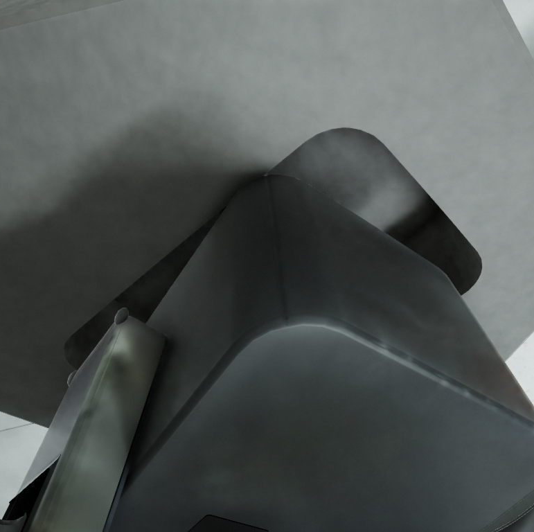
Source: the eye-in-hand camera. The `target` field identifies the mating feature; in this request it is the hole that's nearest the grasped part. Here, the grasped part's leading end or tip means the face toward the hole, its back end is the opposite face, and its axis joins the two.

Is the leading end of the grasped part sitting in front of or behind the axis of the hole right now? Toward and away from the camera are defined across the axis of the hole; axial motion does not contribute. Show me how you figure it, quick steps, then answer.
Leading end at (256, 367), hole at (271, 315)
Gap along the axis ≈ 8.5 mm
Pushed straight in, it lands at (253, 335)
Its miss has a component of 17.6 px away from the viewer
Scale that way ≈ 3.11 px/mm
Offset = 17.6 / 3.11 = 5.7 mm
=> Behind
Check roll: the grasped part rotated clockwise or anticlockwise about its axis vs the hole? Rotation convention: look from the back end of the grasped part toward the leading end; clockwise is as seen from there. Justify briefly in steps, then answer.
Across its leading end, its midline runs from (148, 318) to (347, 409)
Matched to the hole, that would run from (164, 299) to (331, 422)
So it's rolled about 12° anticlockwise
=> Anticlockwise
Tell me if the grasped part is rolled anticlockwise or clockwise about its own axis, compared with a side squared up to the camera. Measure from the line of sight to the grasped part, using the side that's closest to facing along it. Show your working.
Across its leading end, its midline runs from (148, 318) to (347, 409)
Square to the camera, that would run from (135, 376) to (372, 358)
So it's rolled about 36° clockwise
=> Clockwise
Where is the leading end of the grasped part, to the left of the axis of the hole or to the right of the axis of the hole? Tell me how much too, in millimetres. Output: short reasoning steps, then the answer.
Leading end at (256, 367), hole at (271, 315)
Gap along the axis ≈ 8.5 mm
Pushed straight in, it lands at (253, 335)
Its miss has a component of 19.1 px to the left
Scale that way ≈ 4.77 px/mm
Offset = 19.1 / 4.77 = 4.0 mm
=> 4.0 mm left
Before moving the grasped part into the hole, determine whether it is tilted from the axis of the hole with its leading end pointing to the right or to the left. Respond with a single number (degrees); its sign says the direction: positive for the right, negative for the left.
0
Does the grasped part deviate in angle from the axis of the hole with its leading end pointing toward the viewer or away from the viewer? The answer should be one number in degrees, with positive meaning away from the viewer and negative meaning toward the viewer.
12
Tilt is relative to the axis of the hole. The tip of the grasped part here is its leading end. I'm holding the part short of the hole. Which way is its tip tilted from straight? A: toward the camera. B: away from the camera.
B
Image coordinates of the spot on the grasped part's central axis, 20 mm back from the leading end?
(261, 447)
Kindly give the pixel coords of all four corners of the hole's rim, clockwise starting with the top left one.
(43, 356), (350, 103), (497, 274), (226, 435)
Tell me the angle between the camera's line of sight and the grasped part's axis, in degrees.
42
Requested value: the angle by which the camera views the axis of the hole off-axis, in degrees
48
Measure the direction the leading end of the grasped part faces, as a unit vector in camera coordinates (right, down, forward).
[-0.11, -0.51, 0.85]
